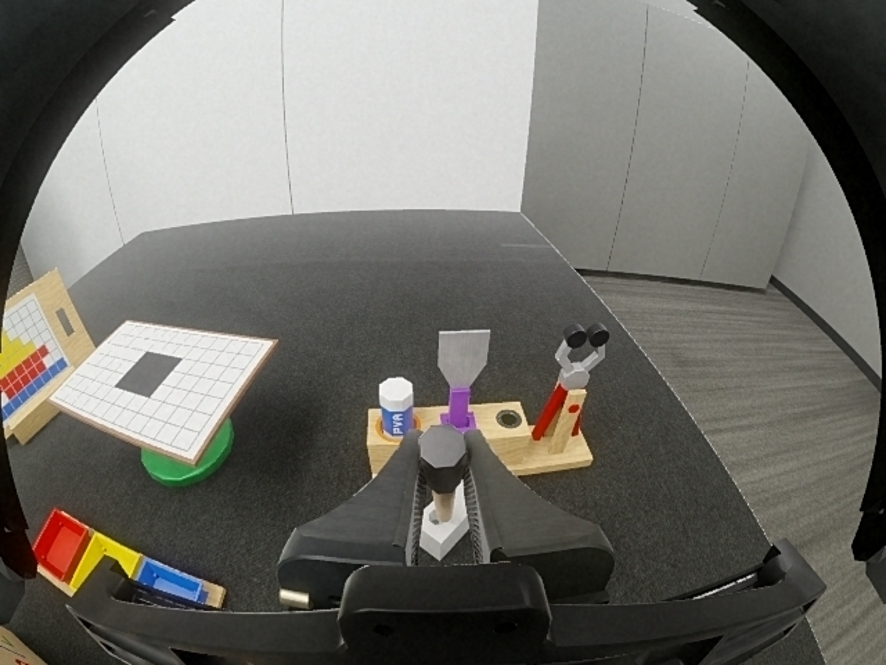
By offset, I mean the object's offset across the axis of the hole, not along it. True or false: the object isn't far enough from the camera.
True
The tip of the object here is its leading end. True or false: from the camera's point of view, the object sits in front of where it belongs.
True
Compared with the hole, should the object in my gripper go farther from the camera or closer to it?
It should go farther from the camera.
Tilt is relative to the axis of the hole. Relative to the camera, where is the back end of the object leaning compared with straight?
Toward the camera
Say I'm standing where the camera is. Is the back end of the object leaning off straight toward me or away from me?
Toward
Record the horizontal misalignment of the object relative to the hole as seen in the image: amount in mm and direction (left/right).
4.7 mm right
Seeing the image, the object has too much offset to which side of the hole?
The right
